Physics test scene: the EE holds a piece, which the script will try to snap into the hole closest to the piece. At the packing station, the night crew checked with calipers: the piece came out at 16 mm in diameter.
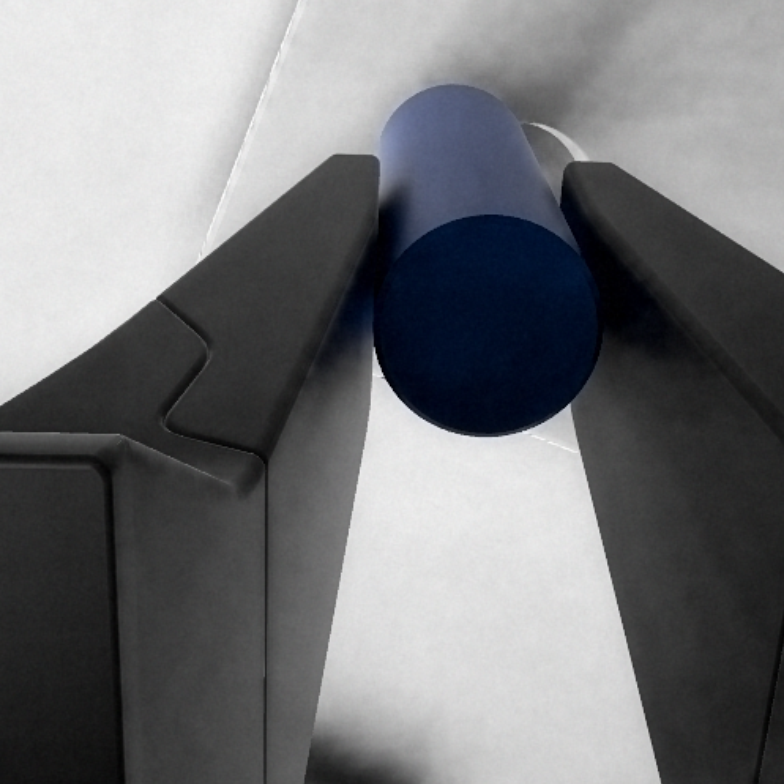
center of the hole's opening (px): (522, 198)
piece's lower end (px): (452, 157)
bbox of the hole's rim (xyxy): [447, 122, 597, 274]
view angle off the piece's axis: 14.2°

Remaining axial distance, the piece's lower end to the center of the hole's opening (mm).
Unclear from nearly end-on: roughly 2 to 18 mm. A look from the side would help.
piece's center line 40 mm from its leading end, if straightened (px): (464, 176)
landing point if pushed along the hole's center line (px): (451, 155)

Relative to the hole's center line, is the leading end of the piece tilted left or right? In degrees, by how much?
left, 1.7°

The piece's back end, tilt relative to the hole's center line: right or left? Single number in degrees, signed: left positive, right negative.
-1.7

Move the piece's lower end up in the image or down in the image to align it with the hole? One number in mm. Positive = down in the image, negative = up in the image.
5

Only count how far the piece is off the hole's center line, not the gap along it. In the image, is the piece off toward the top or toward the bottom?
Top

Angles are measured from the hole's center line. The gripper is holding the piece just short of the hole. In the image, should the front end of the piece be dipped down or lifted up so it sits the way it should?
down

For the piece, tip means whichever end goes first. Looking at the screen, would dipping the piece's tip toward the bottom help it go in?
Yes
